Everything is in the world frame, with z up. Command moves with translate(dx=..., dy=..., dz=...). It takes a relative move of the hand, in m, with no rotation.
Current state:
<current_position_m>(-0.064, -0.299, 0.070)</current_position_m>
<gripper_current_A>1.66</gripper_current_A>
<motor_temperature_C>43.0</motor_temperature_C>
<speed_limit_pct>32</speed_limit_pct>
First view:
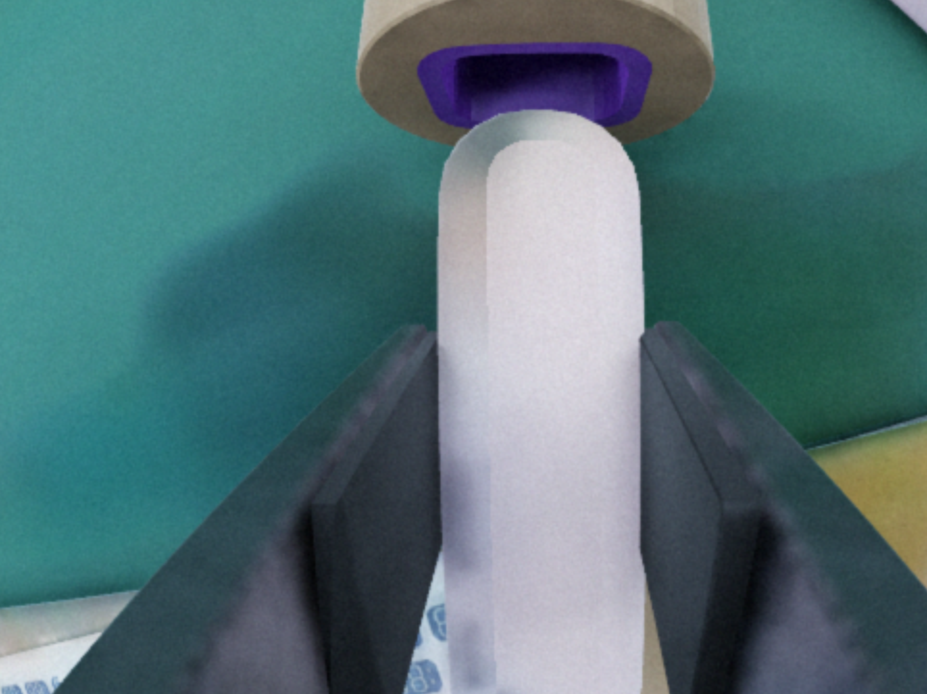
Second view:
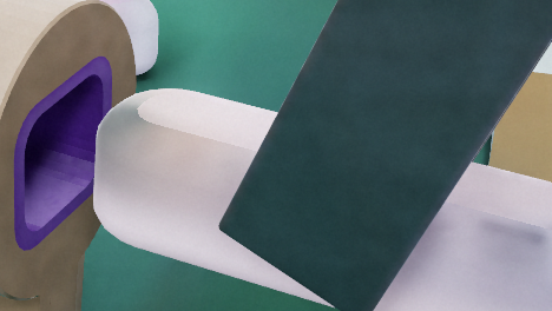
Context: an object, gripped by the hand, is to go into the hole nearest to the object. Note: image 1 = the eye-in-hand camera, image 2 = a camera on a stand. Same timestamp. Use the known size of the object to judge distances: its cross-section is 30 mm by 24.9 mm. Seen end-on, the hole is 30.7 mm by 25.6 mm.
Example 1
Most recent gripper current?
1.66 A
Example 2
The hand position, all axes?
(-0.064, -0.299, 0.070)
